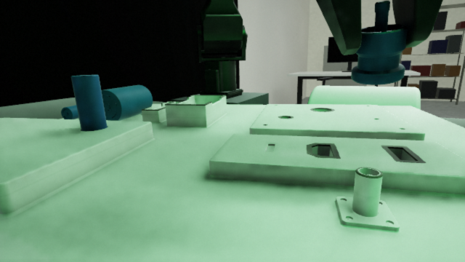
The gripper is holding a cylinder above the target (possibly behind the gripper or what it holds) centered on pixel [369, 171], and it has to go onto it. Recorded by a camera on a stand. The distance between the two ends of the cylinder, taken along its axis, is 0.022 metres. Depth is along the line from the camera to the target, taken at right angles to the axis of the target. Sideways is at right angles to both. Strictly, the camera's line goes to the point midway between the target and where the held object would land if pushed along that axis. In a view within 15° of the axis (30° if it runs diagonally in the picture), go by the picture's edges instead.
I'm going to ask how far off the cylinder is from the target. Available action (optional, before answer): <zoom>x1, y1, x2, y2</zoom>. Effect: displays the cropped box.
<zoom>205, 0, 465, 260</zoom>
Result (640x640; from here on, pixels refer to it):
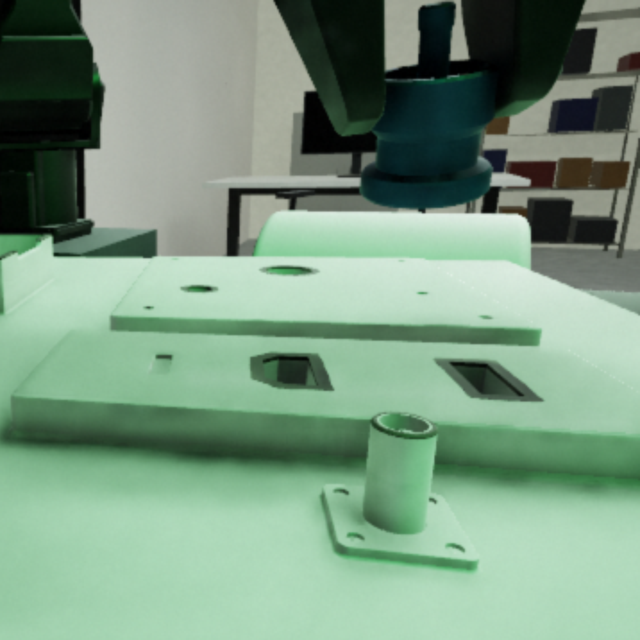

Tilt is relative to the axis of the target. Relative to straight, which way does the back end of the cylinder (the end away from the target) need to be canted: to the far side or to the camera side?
Far side

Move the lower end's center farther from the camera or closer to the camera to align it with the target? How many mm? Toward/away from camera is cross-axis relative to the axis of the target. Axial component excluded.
2 mm closer

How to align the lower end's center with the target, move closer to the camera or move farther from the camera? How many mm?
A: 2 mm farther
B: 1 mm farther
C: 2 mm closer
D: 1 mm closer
C
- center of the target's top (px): (404, 422)
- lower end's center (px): (421, 191)
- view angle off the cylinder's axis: 72 deg
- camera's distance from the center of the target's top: 10.1 cm
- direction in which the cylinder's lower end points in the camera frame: [0.16, 0.88, 0.45]
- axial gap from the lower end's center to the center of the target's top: 31 mm
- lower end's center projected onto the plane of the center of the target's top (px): (397, 417)
